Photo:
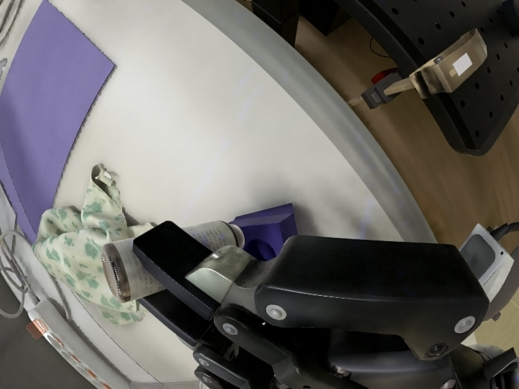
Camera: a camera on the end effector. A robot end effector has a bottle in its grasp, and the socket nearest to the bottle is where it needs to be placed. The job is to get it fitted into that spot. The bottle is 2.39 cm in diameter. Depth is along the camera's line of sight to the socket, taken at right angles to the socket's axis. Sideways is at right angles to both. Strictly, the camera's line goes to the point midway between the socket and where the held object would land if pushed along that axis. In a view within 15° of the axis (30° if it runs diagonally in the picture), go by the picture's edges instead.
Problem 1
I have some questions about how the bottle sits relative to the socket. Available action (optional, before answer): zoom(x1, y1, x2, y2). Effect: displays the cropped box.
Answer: zoom(30, 119, 300, 389)
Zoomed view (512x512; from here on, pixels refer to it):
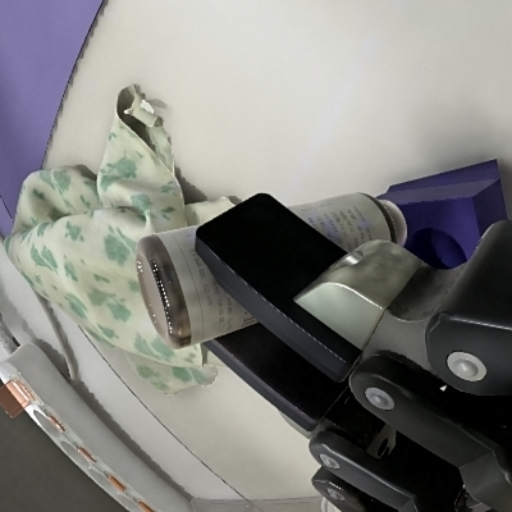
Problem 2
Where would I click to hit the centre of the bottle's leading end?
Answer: [386, 226]
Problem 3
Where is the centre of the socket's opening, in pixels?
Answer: [434, 262]
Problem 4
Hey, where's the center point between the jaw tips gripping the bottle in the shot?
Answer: [222, 263]
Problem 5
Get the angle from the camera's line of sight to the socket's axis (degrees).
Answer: 36°
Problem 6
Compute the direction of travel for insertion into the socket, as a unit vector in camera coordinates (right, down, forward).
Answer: [0.46, -0.14, 0.88]
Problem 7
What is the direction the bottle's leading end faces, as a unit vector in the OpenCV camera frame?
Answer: [0.60, -0.08, 0.80]
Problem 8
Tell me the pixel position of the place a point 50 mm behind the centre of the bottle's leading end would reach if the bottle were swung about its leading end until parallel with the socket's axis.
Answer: [255, 295]
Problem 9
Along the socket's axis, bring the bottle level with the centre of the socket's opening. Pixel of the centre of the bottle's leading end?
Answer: [419, 207]
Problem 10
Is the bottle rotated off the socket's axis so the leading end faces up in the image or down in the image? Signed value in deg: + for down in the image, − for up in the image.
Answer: +8
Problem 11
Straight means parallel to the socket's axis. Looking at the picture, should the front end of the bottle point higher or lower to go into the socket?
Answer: higher
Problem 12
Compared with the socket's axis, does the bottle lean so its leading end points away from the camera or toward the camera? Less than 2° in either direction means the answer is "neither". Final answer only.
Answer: toward
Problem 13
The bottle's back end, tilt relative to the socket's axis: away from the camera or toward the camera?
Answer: away
